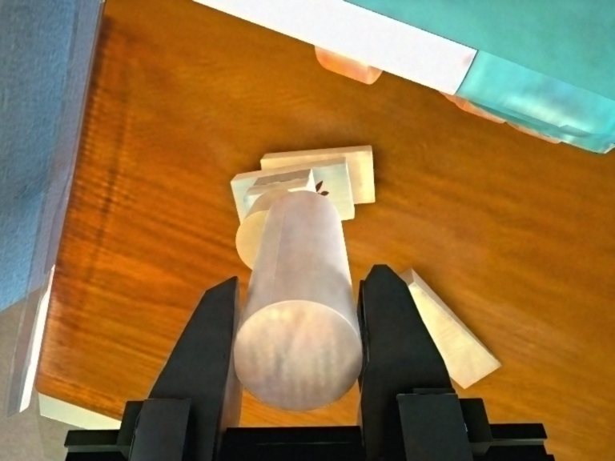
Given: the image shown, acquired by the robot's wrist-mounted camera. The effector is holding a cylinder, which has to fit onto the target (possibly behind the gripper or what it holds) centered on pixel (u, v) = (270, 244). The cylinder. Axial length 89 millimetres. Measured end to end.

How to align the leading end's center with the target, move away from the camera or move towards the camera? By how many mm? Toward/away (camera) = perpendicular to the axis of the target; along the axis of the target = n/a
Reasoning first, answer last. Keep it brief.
Leading end at (303, 226), target at (270, 244)
Gap along the axis ≈ 8.1 mm
Pushed straight on, it lands at (305, 219)
Its miss has a component of 34.2 px towards the camera
Scale that way ≈ 2.26 px/mm
Offset = 34.2 / 2.26 = 15.1 mm
Final answer: Away, 15.1 mm
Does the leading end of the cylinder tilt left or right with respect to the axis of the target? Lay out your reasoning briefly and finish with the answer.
Leading end at (303, 226)
50 mm back along its center line: (300, 283)
If it were straight, that would be at (286, 286)
The difference has a component of 12.3 px right
At about 3.36 px/mm, that's 12.3 / 3.36 = 3.7 mm
Its rear end leans asin(3.7 / 50) = 4° that way, so its leading end points left
Final answer: Left
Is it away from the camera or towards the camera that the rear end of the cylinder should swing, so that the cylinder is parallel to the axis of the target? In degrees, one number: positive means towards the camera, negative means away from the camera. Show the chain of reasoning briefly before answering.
Leading end at (303, 226)
50 mm back along its center line: (300, 283)
If it were straight, that would be at (286, 286)
The difference has a component of 6.7 px towards the camera
At about 2.98 px/mm, that's 6.7 / 2.98 = 2.2 mm
Its rear end leans asin(2.2 / 50) = 3° that way, so its leading end points away from the camera
Final answer: -3
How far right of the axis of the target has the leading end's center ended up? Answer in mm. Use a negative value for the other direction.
10.0
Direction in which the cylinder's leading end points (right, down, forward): [0.01, -0.35, 0.94]
